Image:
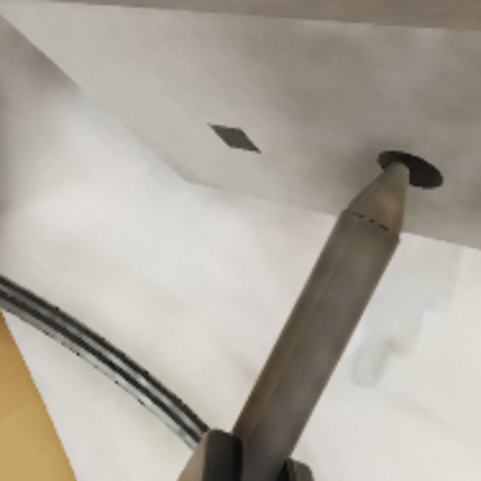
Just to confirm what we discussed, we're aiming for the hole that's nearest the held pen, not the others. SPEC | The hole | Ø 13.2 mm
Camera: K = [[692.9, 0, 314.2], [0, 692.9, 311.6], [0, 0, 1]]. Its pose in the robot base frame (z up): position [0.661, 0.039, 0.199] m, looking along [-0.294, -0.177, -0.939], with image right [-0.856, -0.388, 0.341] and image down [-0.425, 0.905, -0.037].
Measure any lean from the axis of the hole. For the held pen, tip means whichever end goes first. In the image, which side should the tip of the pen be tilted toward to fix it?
Left

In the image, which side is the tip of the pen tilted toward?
Right

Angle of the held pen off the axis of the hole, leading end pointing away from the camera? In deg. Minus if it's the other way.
-13.9

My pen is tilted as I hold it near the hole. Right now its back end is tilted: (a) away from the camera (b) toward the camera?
a

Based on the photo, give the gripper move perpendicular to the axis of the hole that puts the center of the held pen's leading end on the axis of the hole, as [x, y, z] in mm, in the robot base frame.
[-3.3, 0.0, -4.1]

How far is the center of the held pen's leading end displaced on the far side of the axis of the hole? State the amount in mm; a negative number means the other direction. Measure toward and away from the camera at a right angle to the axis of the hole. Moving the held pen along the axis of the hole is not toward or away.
-5.0

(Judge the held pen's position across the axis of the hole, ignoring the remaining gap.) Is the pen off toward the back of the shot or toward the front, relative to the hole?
Toward the front

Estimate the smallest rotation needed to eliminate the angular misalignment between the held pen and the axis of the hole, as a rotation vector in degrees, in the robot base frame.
[14, 0, -1]

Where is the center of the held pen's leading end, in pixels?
[402, 163]

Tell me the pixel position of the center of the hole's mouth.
[410, 170]

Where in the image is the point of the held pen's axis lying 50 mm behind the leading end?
[279, 407]

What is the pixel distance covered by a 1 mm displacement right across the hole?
5.3

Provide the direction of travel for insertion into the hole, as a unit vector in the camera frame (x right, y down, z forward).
[0.39, -0.90, 0.18]

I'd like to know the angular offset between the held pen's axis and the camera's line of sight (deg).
79.9°

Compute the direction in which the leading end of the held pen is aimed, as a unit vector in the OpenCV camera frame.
[0.45, -0.89, -0.07]

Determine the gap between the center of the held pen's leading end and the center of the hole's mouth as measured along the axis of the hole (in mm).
1.5 mm

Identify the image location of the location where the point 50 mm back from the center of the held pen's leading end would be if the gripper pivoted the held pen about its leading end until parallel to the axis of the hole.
[293, 421]

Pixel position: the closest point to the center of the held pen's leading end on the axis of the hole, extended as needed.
[407, 177]

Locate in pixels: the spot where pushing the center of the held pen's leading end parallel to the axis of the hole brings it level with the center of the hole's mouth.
[405, 156]
